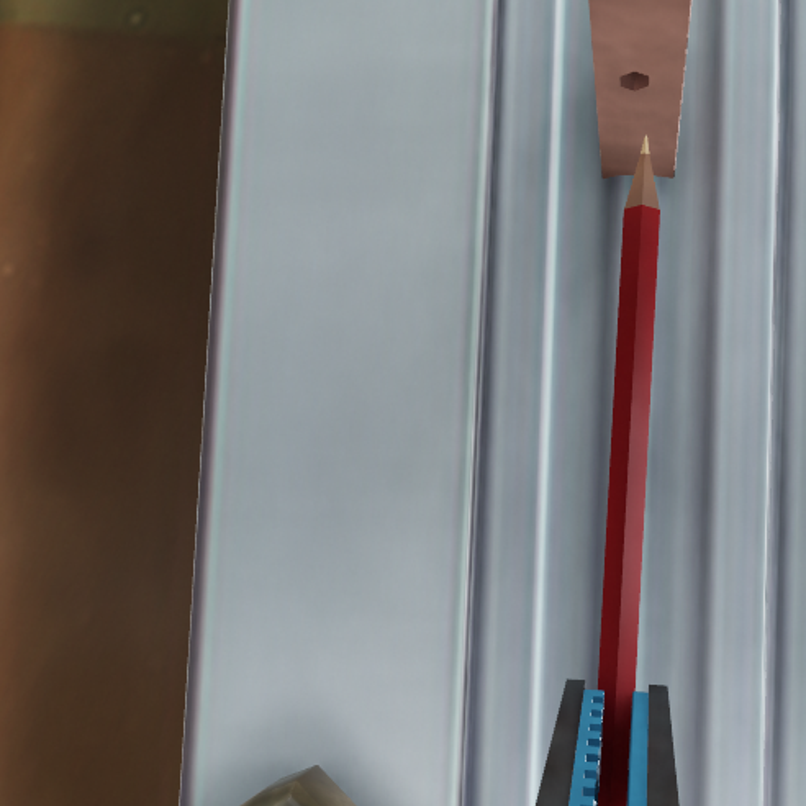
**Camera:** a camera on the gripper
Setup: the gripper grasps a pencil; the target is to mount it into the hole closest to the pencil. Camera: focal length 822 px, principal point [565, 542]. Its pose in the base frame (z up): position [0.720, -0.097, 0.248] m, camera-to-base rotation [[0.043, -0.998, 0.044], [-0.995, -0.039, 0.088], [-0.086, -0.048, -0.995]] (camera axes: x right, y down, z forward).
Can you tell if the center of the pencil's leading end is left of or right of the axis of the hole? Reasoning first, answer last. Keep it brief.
Leading end at [645, 136], hole at [634, 81]
Gap along the axis ≈ 12.5 mm
Pushed straight in, it lands at [647, 75]
Its miss has a component of 13.3 px right
Scale that way ≈ 4.98 px/mm
Offset = 13.3 / 4.98 = 2.7 mm
So: Right

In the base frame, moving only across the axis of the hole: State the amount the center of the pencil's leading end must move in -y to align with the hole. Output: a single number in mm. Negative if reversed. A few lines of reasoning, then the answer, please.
Move right ≈ -2.7 mm, along [0.01, -1.00, -0.01]
Move away from the camera ≈ 1.9 mm, along [0.00, 0.01, -1.00]
y: -2.7 × -1.0 + 1.9 × 0.01 = 2.7 mm
So: -2.7

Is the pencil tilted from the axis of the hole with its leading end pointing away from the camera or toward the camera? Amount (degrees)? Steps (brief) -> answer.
If it were straight, the pencil would be seen about 61° from end-on
It's seen about 60° from end-on
Its rear end leans 61 - 60 = 1° toward the camera, so its leading end points away from the camera
So: 1° away

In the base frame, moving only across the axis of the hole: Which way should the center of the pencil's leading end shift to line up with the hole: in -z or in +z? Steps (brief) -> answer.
Move right ≈ -2.7 mm, along [0.01, -1.00, -0.01]
Move away from the camera ≈ 1.9 mm, along [0.00, 0.01, -1.00]
z: -2.7 × -0.01 + 1.9 × -1.0 = -1.9 mm
So: -z

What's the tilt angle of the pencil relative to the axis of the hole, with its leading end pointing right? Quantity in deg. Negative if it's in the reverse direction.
+1

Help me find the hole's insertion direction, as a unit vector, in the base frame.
[1.00, 0.01, 0.00]

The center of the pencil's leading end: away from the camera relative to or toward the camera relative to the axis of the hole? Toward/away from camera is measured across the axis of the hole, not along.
Toward

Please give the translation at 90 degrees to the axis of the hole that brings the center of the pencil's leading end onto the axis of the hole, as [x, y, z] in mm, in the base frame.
[0.0, 2.7, -1.9]

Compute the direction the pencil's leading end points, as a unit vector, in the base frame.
[1.00, -0.01, -0.01]
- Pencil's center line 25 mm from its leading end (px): [639, 258]
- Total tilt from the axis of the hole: 1°
